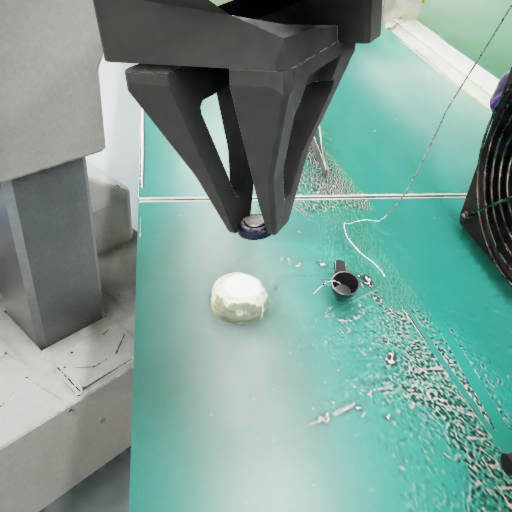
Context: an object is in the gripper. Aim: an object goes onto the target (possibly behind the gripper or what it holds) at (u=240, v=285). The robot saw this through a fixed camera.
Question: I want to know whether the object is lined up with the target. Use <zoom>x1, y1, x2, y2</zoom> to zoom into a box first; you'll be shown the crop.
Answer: <zoom>160, 180, 310, 330</zoom>
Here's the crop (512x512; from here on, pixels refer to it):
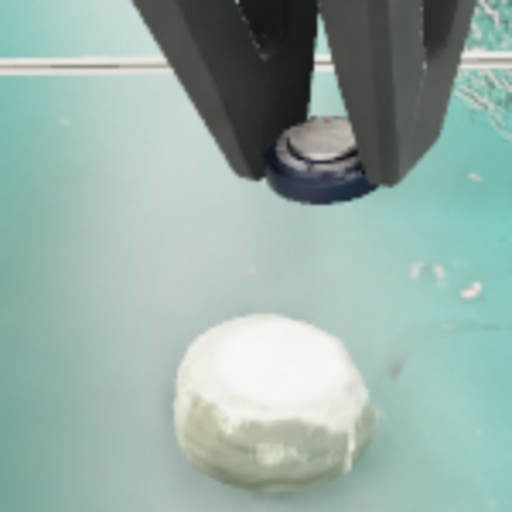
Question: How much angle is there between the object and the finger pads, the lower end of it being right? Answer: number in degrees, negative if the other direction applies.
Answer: 0.0
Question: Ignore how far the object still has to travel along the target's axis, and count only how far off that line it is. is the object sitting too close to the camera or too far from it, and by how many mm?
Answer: too far from the camera, 2 mm
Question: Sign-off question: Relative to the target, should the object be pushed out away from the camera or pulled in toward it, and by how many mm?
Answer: In toward the camera, 2 mm
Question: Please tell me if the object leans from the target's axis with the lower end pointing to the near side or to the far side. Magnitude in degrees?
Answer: Near side, 2.3 degrees
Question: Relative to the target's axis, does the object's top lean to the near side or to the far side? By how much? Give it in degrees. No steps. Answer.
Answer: Far side, 2.3 degrees
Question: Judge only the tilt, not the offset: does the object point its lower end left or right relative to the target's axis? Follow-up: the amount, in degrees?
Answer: Right, 9.2 degrees
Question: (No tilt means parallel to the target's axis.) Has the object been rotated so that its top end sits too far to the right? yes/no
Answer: no
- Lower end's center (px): x=328, y=170
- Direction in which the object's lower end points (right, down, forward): [0.08, 0.82, 0.56]
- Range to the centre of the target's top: 25.3 cm
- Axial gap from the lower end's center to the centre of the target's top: 29 mm
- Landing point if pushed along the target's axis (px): x=311, y=352
